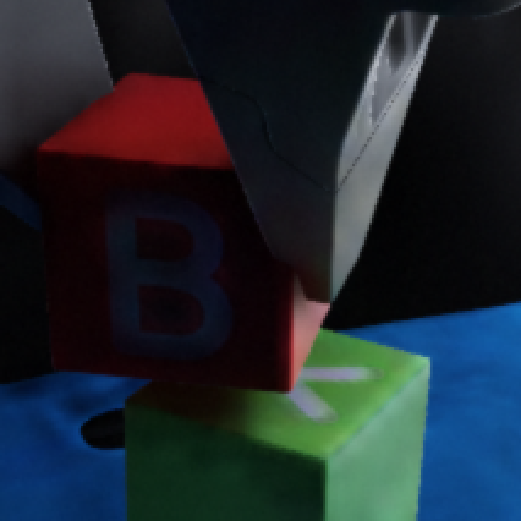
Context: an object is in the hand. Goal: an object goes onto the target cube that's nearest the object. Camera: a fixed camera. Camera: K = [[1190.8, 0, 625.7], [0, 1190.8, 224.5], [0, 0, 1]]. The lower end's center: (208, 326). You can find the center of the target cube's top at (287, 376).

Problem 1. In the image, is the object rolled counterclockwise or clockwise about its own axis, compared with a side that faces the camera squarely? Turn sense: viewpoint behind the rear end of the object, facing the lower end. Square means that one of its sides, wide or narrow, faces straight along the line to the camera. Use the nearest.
clockwise
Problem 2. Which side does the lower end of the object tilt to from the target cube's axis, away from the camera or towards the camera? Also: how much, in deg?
2.1° away
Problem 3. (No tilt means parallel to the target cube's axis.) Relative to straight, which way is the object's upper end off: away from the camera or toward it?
Its upper end is off toward the camera.
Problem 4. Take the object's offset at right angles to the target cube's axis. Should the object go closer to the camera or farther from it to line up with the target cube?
Closer
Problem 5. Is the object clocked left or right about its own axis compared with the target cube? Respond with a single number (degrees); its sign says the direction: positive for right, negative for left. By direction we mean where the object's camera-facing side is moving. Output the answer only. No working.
17.4
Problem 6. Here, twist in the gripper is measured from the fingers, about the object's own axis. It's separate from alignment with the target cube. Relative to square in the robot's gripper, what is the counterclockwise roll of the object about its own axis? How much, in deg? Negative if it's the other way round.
12.0
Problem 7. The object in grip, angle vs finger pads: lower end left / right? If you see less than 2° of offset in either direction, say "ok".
ok
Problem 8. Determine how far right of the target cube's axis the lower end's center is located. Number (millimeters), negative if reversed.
-10.4
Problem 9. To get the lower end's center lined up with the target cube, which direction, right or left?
right
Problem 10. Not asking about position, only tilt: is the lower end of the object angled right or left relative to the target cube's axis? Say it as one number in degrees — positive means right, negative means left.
1.2
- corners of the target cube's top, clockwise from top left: (120, 398), (252, 307), (433, 356), (329, 461)
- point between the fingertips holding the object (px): (198, 256)
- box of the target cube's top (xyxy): [120, 307, 433, 461]
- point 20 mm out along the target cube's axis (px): (292, 241)
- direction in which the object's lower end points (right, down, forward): [-0.13, 0.90, 0.41]
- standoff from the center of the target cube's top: 4.7 mm
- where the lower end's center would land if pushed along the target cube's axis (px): (207, 356)
